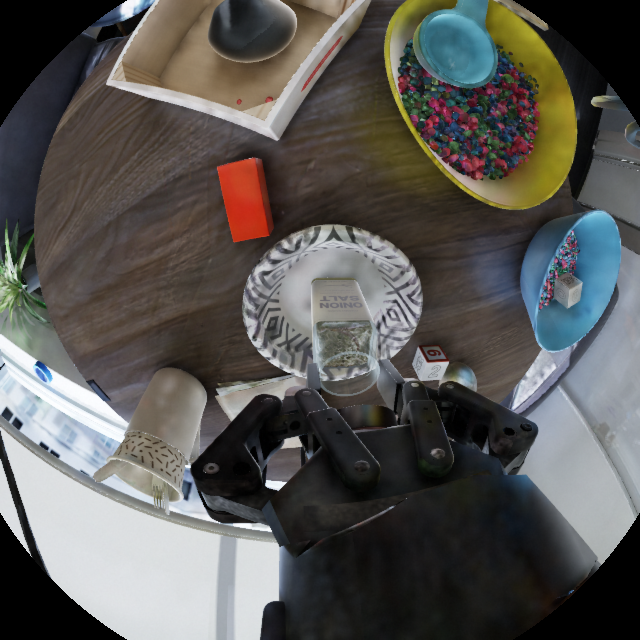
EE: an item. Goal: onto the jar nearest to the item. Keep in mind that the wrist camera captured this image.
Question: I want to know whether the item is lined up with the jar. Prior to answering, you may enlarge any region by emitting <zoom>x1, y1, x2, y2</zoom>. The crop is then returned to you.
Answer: <zoom>260, 330, 440, 510</zoom>
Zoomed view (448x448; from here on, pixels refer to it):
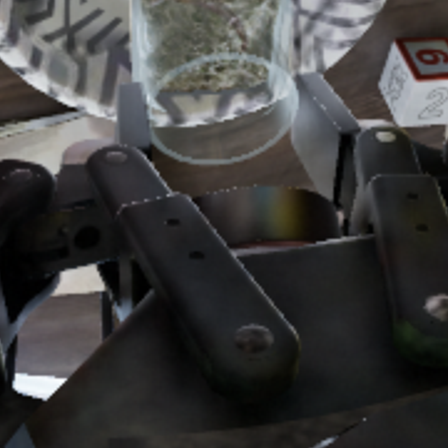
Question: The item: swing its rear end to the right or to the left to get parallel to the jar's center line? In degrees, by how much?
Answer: Right, 3 degrees
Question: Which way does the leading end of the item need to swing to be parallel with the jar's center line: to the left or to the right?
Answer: Left
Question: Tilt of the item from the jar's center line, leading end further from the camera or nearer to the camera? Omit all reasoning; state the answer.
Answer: Nearer
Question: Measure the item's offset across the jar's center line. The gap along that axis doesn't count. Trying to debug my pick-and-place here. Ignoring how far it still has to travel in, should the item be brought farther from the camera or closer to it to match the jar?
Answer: Closer
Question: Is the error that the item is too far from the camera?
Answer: Yes
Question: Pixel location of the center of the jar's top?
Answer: (221, 113)
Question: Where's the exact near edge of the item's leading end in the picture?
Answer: (232, 188)
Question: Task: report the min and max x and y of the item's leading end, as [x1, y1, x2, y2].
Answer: [143, 185, 337, 267]
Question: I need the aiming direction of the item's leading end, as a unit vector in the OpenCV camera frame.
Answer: [-0.04, -0.67, 0.74]
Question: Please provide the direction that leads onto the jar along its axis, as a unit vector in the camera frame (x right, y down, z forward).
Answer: [-0.05, -0.54, 0.84]
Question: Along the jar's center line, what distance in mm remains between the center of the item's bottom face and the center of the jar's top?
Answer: 28 mm
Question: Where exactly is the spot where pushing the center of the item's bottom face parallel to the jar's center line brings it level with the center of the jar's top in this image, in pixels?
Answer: (225, 143)
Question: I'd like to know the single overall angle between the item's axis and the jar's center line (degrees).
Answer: 10 degrees
